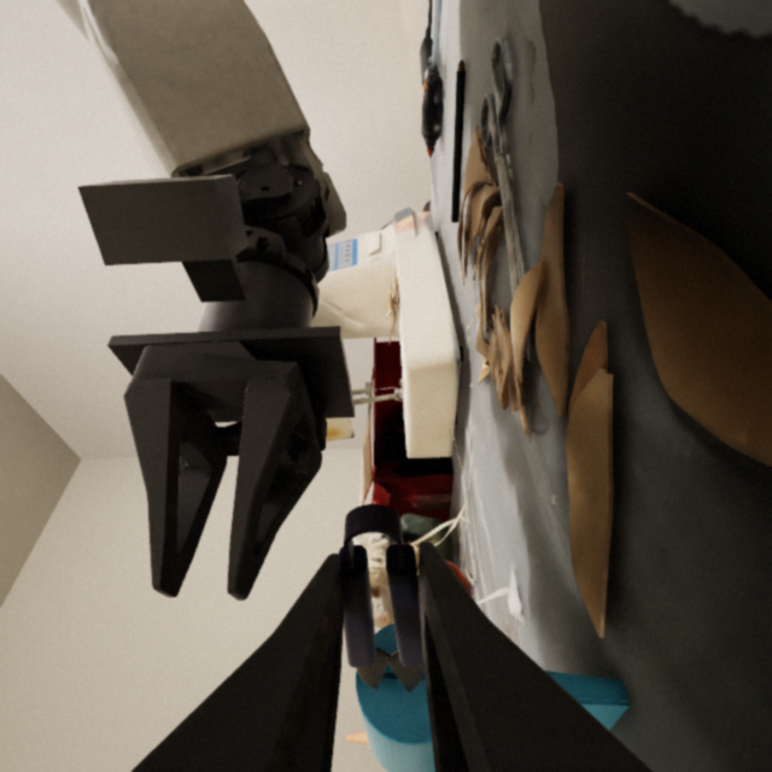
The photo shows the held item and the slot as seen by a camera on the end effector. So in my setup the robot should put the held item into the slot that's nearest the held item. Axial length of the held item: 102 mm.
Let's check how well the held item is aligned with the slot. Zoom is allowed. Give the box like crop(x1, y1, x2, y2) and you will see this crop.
crop(320, 582, 510, 772)
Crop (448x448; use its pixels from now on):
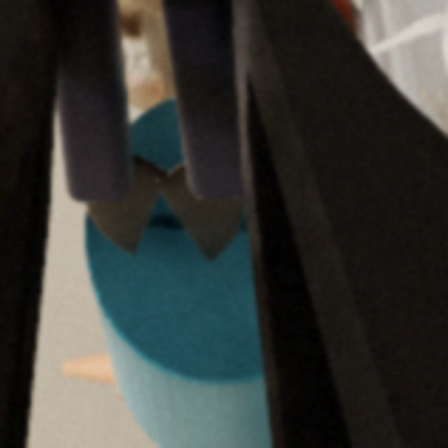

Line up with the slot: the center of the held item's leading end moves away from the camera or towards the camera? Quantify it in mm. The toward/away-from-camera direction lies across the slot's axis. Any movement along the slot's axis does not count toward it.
5.4 mm away
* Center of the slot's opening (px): [213, 222]
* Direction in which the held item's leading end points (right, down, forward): [0.05, 0.78, 0.62]

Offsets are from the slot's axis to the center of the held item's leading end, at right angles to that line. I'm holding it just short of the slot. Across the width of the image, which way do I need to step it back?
To the right.

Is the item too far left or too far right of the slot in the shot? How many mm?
Left, 6.8 mm
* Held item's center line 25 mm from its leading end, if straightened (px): [164, 191]

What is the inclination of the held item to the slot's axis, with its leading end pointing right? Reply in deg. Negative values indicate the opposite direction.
0
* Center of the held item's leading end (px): [171, 259]
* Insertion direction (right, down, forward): [0.05, 0.78, 0.62]
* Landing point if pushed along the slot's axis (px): [172, 266]
